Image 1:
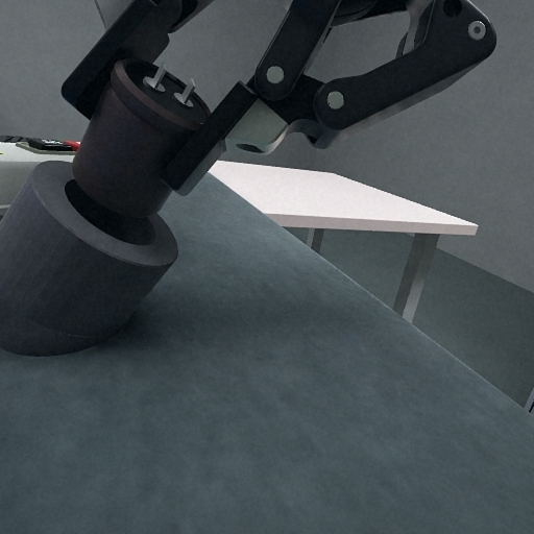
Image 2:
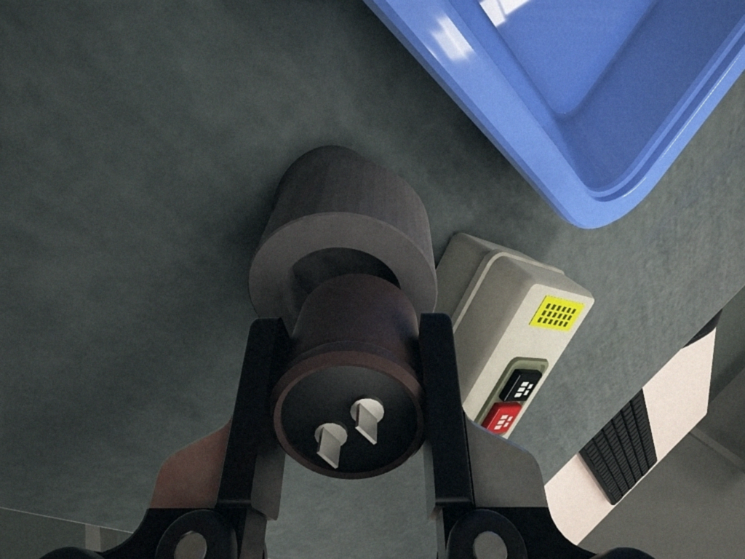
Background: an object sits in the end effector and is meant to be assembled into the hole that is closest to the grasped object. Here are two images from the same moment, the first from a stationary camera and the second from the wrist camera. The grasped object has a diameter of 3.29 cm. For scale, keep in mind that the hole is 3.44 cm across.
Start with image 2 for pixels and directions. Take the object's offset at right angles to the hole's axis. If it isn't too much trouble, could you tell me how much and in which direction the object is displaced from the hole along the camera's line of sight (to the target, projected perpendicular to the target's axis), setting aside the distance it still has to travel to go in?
3.2 mm away from the camera

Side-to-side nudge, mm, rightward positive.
-5.4 mm

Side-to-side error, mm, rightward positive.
5.4 mm

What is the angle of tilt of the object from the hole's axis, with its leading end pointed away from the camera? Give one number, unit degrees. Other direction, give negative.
12.9
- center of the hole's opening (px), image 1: [113, 211]
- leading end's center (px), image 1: [119, 185]
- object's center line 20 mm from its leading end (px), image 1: [143, 140]
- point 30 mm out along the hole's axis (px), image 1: [161, 144]
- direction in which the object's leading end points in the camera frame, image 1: [-0.59, 0.64, 0.50]
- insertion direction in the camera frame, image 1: [-0.65, 0.70, 0.29]
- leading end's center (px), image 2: [358, 325]
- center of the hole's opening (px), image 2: [342, 297]
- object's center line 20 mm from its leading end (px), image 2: [354, 367]
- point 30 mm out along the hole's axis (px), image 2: [331, 379]
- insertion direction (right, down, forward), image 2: [0.03, -0.61, 0.79]
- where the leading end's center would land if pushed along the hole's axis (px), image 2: [359, 307]
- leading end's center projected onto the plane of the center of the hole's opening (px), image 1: [108, 201]
